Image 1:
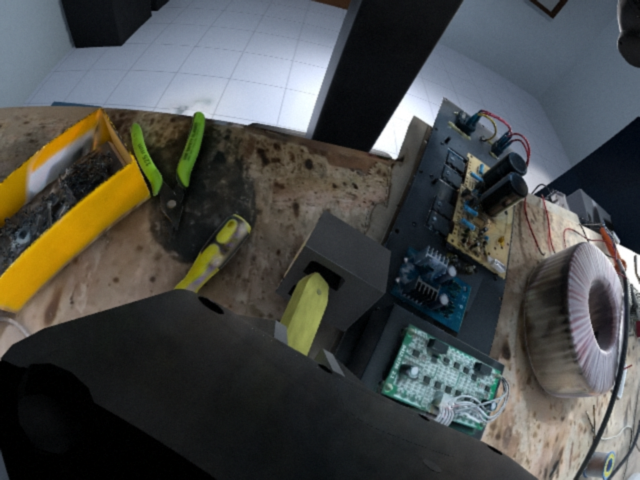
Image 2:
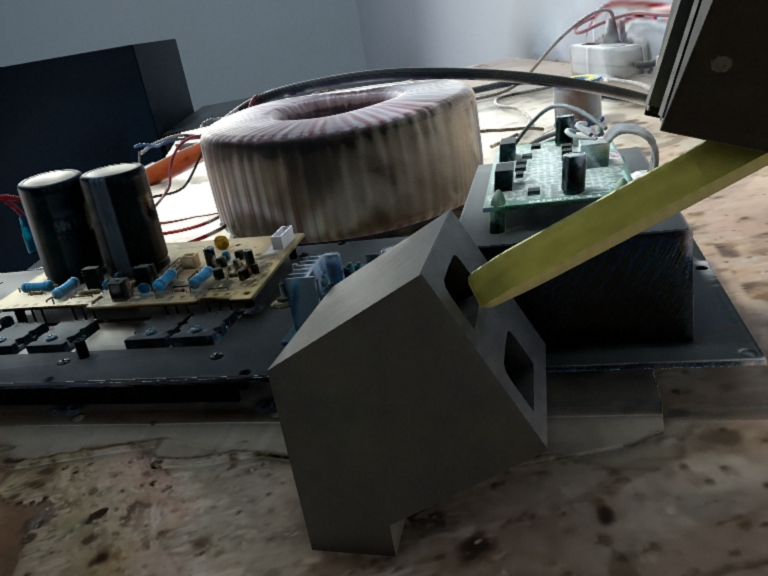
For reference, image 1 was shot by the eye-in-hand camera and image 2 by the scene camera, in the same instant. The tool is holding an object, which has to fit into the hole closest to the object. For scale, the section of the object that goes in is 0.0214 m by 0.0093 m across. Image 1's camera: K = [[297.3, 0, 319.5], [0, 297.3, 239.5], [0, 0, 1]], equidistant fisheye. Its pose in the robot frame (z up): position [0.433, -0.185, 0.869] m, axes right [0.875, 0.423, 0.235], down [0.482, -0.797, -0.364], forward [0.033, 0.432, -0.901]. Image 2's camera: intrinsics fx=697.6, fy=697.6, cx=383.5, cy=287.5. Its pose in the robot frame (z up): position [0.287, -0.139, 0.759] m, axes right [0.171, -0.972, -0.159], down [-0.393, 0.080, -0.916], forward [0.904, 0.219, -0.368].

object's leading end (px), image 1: (318, 279)
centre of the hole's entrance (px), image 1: (324, 275)
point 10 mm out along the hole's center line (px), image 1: (320, 285)
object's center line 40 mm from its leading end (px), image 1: (298, 327)
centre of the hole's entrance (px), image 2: (463, 287)
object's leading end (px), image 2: (478, 293)
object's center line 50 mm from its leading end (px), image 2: (667, 193)
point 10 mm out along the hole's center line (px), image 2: (496, 267)
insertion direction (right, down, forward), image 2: [-0.79, 0.50, 0.37]
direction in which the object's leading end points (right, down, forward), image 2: [-0.81, 0.46, 0.35]
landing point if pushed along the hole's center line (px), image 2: (468, 298)
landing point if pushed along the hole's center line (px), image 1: (320, 276)
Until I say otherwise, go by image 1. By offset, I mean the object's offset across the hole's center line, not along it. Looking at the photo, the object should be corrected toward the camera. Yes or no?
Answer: Yes
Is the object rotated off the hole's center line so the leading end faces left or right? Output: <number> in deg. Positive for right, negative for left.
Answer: 0
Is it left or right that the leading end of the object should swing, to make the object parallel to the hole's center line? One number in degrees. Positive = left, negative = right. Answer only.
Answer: 0
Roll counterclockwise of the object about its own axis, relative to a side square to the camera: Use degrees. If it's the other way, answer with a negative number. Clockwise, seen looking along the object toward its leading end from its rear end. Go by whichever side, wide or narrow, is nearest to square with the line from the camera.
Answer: -36
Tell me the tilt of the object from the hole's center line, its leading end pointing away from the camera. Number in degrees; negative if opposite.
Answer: -3
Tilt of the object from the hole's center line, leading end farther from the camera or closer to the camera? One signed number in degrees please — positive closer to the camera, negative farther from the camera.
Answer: 3
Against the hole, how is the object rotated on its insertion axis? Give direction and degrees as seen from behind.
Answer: Clockwise 25°
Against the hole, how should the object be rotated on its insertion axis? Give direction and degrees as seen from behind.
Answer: Anticlockwise 25°
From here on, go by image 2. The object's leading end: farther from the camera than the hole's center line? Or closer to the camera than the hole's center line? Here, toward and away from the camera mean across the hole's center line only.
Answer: closer
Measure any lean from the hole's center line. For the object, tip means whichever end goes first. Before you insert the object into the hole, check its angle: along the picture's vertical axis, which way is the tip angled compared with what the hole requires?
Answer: Up
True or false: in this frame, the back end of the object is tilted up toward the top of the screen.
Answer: False
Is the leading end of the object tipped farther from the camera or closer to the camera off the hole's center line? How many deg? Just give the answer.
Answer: closer, 1°
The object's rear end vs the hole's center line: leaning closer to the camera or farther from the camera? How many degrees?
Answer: farther, 1°
